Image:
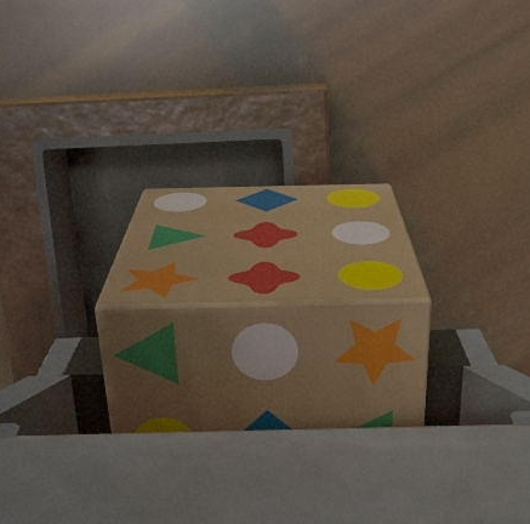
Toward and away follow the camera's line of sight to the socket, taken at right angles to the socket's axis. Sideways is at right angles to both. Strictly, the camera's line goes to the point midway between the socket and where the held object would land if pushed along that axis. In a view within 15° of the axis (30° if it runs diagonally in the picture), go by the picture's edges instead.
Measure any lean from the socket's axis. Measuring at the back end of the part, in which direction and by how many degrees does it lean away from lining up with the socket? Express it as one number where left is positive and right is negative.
-7°
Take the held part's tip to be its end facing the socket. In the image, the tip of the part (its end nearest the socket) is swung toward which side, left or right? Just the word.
left
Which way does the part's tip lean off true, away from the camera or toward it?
Toward
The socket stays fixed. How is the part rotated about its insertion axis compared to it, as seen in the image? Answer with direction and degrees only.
clockwise 2 degrees
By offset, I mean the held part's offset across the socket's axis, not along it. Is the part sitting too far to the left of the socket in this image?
No
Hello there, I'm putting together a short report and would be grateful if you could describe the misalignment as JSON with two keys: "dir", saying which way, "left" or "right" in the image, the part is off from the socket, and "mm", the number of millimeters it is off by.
{"dir": "right", "mm": 25}
